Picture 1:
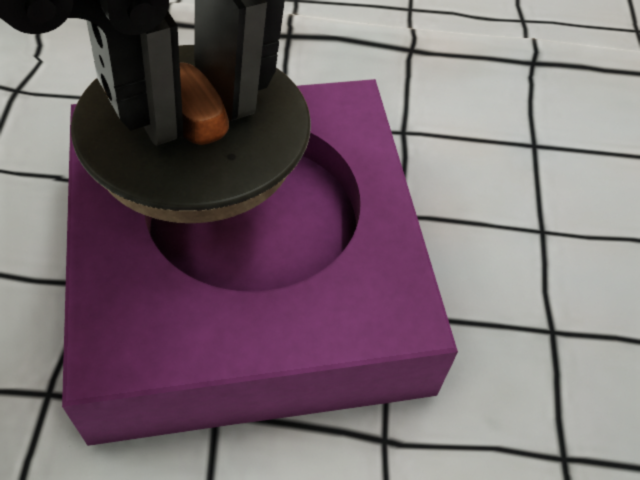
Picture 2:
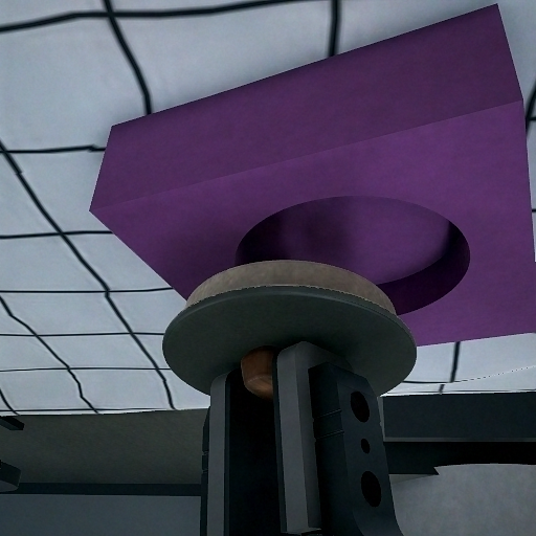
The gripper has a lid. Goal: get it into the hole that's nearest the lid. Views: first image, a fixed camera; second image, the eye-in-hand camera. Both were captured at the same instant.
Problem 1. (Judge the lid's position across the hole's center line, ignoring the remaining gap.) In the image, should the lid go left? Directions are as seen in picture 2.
No
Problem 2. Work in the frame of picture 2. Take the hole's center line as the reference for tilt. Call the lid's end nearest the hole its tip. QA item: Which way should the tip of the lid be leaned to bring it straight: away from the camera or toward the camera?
The tip should be leaned 4° toward the camera.
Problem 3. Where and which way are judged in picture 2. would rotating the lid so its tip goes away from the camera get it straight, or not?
no
